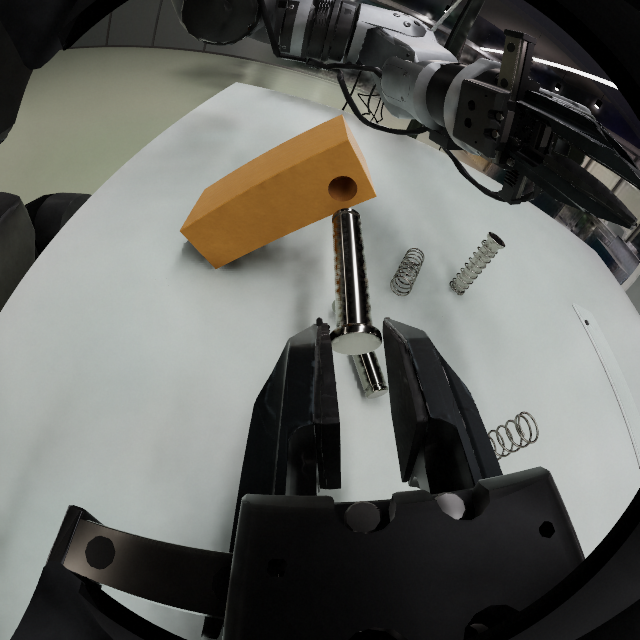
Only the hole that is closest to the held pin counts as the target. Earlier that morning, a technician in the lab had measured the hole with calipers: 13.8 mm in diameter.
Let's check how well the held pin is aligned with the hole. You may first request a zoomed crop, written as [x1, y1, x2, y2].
[260, 150, 450, 340]
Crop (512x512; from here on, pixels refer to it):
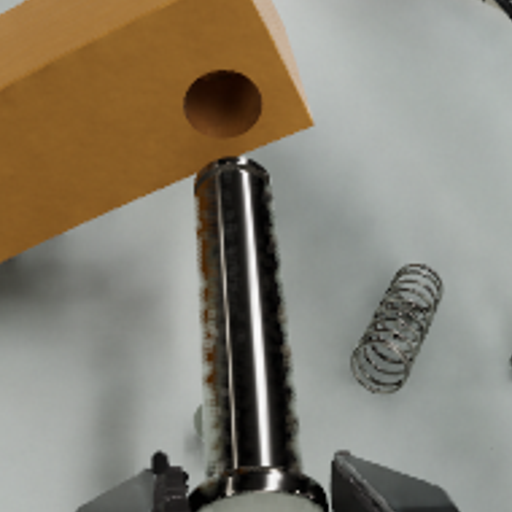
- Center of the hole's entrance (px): (223, 105)
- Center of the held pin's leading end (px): (232, 183)
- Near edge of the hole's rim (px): (218, 70)
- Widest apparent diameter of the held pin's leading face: 77 px
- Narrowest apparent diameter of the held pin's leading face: 56 px
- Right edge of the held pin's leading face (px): (270, 179)
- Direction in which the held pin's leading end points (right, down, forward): [-0.01, -0.87, 0.49]
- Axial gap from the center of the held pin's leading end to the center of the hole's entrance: 22.9 mm
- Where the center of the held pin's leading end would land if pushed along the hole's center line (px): (224, 116)
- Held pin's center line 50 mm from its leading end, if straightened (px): (255, 419)

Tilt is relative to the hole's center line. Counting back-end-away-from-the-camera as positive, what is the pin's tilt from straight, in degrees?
10 degrees

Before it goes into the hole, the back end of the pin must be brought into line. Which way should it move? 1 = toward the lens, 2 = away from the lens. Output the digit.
1

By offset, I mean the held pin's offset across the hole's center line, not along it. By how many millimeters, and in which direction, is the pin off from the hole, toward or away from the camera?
2.3 mm away from the camera

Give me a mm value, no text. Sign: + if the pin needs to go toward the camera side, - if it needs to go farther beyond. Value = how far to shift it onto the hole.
2.3
